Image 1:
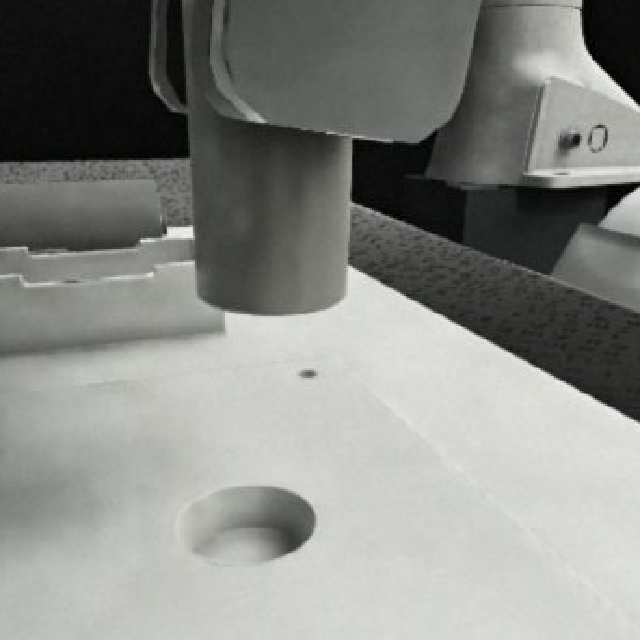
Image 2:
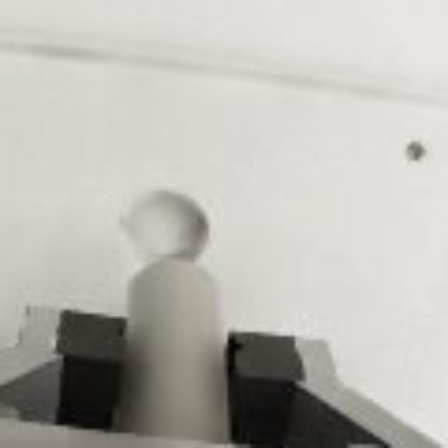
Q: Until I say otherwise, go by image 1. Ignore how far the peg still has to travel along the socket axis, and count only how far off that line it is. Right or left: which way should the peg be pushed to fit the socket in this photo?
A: It should be pushed to the left.
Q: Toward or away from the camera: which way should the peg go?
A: Away from the camera
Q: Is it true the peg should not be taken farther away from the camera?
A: No
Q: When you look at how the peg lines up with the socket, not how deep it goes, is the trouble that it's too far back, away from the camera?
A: No
